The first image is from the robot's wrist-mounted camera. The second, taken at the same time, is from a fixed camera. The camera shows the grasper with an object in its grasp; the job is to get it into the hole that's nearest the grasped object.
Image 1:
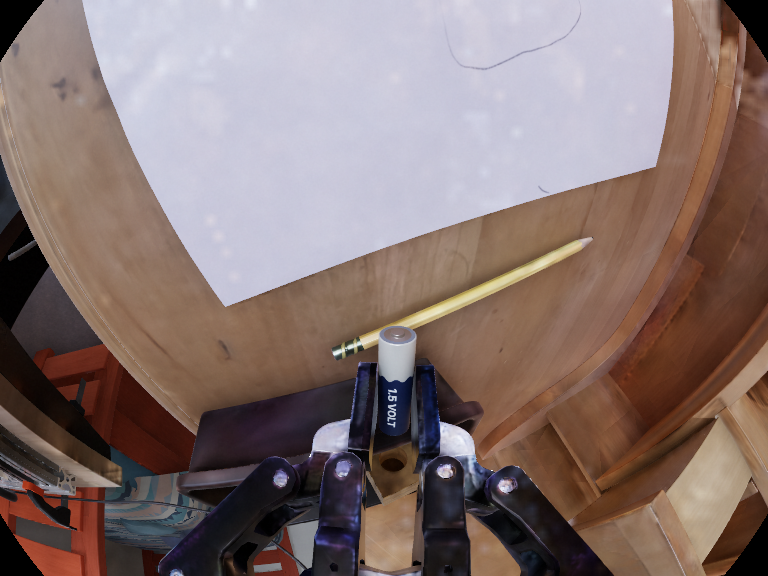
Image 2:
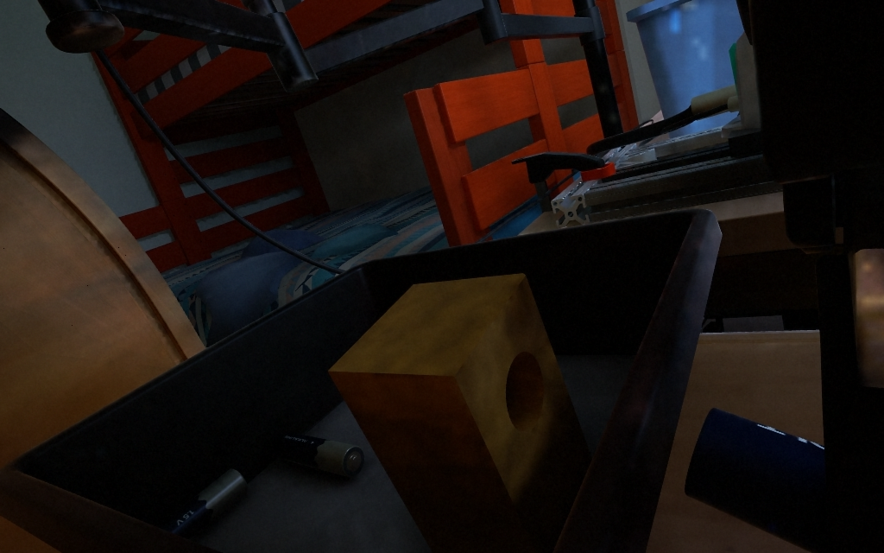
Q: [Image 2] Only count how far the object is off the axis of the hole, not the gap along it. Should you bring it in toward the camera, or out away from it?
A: In toward the camera

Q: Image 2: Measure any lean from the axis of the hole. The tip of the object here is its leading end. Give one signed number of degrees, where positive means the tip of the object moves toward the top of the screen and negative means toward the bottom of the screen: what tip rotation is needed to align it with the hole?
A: -18

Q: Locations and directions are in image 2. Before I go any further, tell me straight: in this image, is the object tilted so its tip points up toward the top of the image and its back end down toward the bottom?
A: Yes

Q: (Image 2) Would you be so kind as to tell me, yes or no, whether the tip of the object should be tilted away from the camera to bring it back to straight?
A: Yes

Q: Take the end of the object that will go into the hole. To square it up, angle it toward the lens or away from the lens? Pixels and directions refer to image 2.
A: Away from the lens

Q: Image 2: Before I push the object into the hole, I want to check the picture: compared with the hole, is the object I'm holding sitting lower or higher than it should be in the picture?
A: lower

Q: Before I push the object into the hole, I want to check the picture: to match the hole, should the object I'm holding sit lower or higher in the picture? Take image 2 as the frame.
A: higher
